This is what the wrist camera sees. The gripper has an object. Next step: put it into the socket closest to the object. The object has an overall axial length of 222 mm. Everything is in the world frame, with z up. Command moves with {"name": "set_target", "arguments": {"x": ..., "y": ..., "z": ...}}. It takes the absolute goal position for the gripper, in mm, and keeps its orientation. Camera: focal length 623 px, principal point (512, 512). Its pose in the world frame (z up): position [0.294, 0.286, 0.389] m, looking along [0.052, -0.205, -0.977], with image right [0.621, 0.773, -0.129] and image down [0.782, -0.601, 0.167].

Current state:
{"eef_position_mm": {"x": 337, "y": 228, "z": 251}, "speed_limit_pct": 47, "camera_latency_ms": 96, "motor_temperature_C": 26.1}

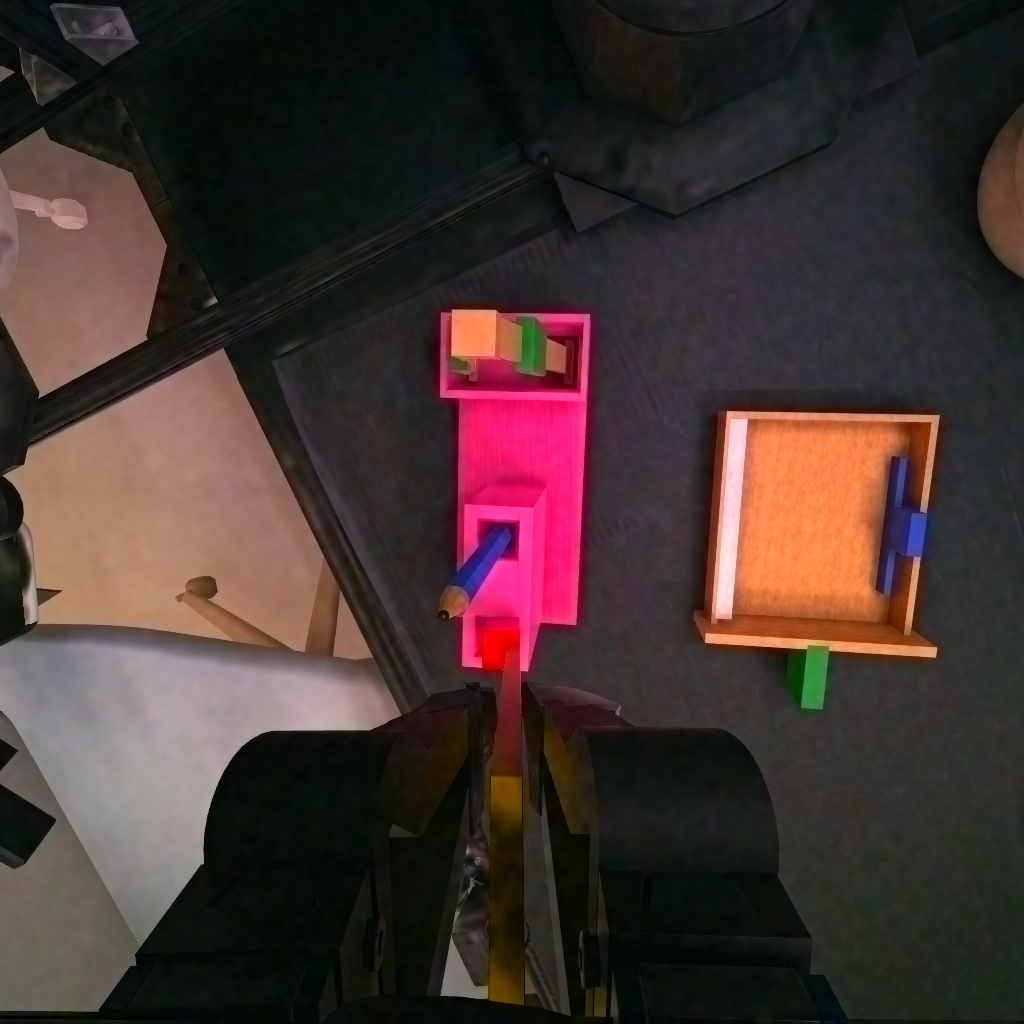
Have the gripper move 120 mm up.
{"name": "set_target", "arguments": {"x": 337, "y": 228, "z": 371}}
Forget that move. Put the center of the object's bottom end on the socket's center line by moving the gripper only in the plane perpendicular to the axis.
{"name": "set_target", "arguments": {"x": 337, "y": 221, "z": 251}}
